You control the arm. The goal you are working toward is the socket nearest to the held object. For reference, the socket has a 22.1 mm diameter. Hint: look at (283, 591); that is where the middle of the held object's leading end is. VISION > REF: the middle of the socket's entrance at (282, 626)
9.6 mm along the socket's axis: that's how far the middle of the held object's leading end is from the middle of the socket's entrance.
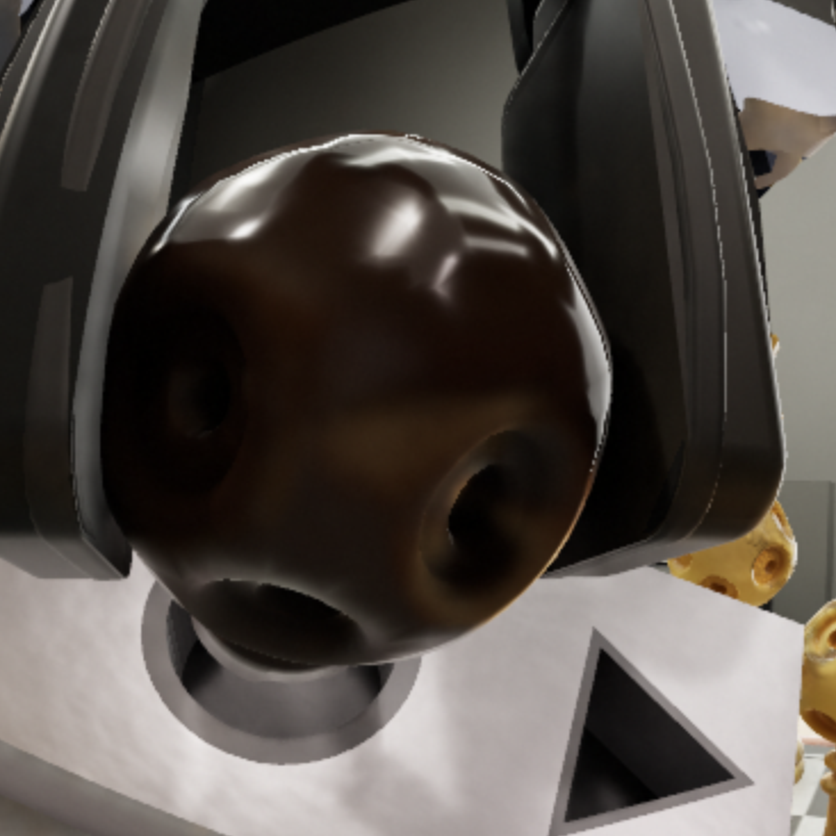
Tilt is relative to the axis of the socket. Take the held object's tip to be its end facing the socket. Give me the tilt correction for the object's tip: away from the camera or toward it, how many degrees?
Toward the camera, 10°

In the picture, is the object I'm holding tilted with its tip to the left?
Yes

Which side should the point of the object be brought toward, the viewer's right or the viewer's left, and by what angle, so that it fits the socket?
The viewer's right, 6°

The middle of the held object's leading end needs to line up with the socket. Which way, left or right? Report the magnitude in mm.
0.0 mm

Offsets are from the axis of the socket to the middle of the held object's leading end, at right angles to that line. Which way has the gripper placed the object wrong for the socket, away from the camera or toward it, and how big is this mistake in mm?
Toward the camera, 1.7 mm.

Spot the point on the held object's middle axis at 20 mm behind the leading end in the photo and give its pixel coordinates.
(322, 485)

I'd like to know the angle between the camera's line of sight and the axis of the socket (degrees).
27

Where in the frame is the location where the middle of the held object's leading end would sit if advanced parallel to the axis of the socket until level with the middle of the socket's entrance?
(282, 643)
